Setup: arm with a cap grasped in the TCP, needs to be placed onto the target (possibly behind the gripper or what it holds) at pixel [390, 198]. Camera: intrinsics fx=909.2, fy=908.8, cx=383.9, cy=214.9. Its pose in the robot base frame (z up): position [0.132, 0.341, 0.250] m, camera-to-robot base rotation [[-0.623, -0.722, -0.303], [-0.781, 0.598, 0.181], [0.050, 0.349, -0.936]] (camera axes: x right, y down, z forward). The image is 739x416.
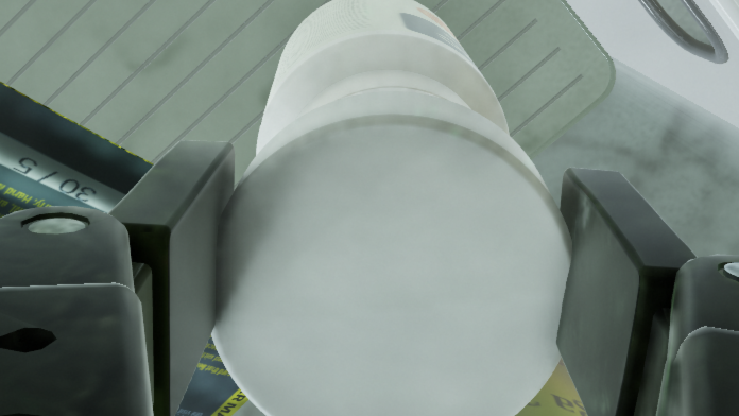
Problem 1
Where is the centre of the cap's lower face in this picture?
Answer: (390, 255)

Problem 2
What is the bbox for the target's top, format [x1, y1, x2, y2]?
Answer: [276, 87, 503, 300]

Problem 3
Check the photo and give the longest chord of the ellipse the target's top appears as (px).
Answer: 229

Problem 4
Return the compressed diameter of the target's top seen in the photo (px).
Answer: 212

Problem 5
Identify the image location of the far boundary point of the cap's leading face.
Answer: (413, 402)

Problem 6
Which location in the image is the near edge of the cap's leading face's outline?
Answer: (365, 91)

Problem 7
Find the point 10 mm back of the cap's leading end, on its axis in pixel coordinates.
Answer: (390, 283)

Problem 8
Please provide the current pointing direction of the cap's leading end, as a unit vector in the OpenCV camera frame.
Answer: [0.01, -0.32, 0.95]

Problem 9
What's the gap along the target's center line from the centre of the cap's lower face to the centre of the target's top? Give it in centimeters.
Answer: 3.60 cm

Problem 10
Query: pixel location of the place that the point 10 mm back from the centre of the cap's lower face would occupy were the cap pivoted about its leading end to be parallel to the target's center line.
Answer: (395, 285)

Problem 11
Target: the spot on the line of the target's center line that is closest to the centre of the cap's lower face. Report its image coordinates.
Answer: (404, 282)

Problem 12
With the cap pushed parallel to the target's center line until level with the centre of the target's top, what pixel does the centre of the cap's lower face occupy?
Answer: (379, 176)

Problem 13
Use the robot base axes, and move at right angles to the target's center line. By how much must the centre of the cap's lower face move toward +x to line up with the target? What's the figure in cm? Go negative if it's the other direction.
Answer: -0.45

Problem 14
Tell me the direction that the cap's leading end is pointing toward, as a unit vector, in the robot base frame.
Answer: [-0.06, -0.03, -1.00]

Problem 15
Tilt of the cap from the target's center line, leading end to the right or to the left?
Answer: right

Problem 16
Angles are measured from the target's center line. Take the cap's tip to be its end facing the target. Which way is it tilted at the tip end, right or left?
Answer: right

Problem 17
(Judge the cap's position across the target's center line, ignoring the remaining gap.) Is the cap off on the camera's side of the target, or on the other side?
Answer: the camera's side

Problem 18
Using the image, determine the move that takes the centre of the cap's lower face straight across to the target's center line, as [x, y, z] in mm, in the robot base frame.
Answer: [-4.5, 1.0, 0.0]

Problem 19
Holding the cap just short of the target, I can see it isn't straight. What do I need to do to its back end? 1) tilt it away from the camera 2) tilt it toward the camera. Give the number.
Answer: 1
